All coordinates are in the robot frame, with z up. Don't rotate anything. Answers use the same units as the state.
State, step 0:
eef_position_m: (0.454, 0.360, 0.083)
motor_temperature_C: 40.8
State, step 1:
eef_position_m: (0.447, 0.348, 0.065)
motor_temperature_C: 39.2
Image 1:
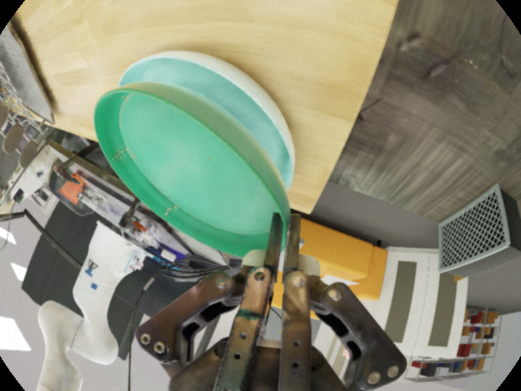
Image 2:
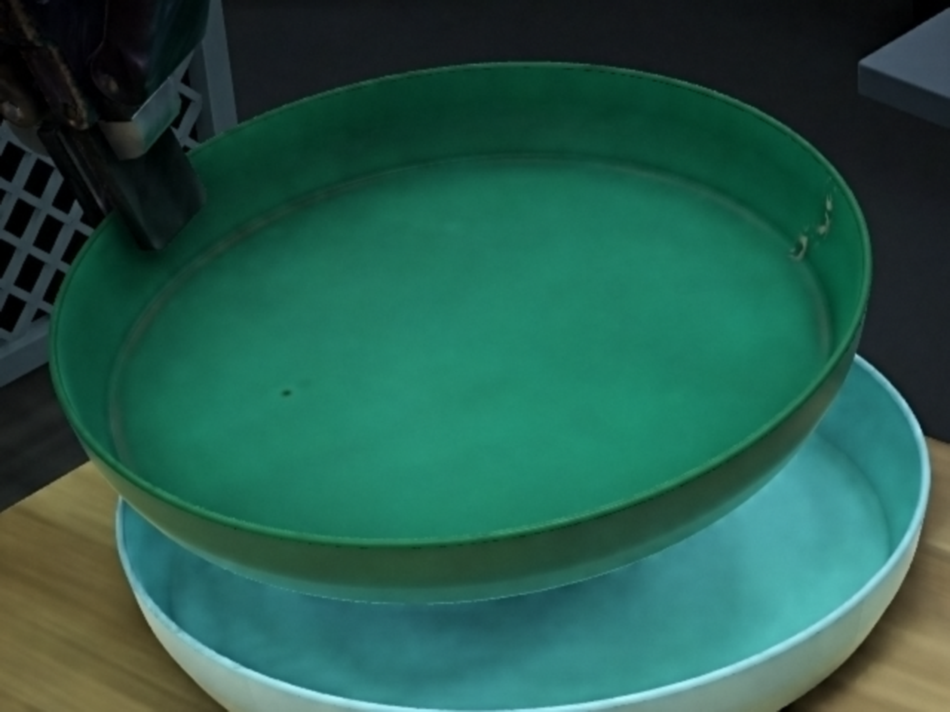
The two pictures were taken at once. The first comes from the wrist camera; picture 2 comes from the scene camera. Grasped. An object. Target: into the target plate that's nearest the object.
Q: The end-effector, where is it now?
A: (0.447, 0.348, 0.065)
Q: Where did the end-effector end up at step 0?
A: (0.454, 0.360, 0.083)
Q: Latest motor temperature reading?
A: 39.2 C
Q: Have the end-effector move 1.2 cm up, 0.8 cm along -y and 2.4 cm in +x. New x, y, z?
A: (0.471, 0.340, 0.077)
